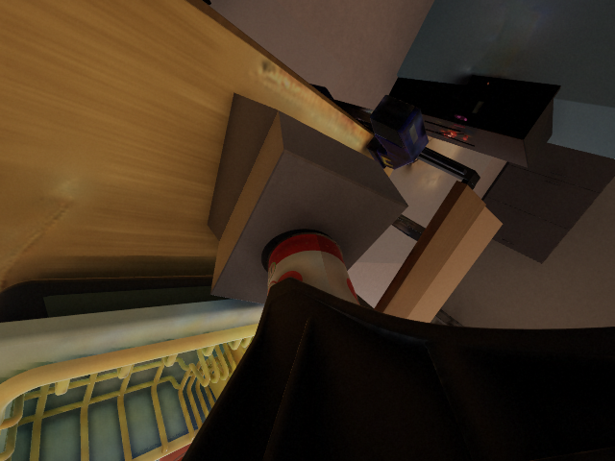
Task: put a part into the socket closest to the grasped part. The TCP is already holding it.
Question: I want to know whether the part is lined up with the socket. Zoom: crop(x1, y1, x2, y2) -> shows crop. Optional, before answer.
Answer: crop(210, 180, 380, 350)
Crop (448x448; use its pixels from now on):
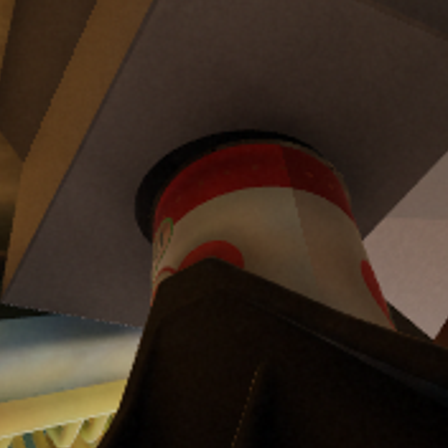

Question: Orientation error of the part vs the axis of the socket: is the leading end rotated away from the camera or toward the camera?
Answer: Away

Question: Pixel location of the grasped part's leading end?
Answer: (252, 222)

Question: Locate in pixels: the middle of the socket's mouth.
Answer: (238, 205)

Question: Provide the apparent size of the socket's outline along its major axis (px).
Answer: 206 px

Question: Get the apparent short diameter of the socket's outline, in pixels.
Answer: 136 px

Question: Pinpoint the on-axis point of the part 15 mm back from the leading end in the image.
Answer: (259, 268)

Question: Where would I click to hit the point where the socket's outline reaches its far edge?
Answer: (247, 266)

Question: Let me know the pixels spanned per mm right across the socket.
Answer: 4.3

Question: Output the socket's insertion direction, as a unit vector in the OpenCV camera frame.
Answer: [-0.13, -0.67, 0.73]

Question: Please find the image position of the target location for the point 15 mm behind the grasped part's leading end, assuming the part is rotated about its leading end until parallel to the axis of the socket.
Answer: (260, 275)

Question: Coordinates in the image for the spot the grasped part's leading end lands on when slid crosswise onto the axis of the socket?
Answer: (240, 222)

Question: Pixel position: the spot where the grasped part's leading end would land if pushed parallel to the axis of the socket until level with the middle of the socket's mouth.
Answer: (249, 205)
